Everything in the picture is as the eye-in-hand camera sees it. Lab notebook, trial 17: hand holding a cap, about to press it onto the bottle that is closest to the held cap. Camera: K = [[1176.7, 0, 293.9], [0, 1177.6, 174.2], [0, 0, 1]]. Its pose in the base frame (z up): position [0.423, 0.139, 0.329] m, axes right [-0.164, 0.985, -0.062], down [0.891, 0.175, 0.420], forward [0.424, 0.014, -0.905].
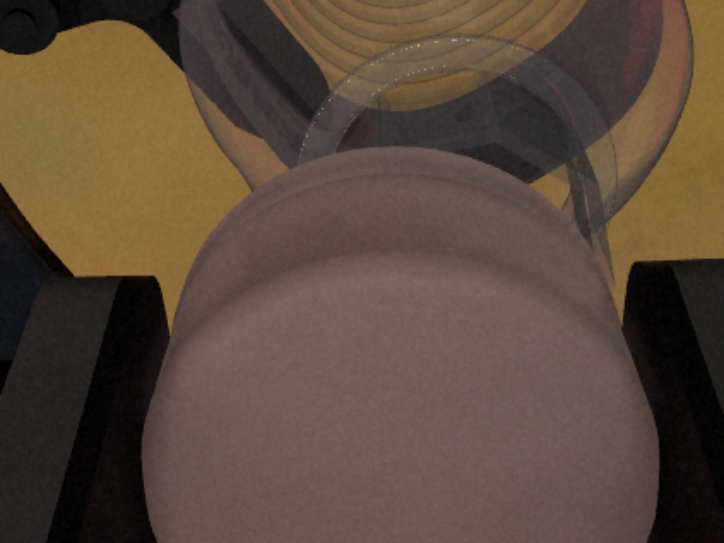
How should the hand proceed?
Shift the cap 6.4 mm to the right and 4.0 mm away from the viewer. Then slide it straight on.
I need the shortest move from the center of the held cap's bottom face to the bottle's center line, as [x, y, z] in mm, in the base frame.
[1.9, 7.3, 0.0]
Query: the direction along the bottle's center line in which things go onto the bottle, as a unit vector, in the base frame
[0.00, 0.00, -1.00]
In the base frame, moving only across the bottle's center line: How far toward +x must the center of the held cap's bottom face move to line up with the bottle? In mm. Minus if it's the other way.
1.9
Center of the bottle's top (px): (467, 264)
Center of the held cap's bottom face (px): (393, 347)
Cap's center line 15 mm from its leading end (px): (396, 476)
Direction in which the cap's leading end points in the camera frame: [0.06, -0.39, 0.92]
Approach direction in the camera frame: [0.06, -0.42, 0.91]
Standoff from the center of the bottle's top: 18.5 mm
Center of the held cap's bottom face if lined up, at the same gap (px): (484, 386)
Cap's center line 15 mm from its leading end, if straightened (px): (396, 482)
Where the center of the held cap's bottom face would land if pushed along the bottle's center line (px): (390, 230)
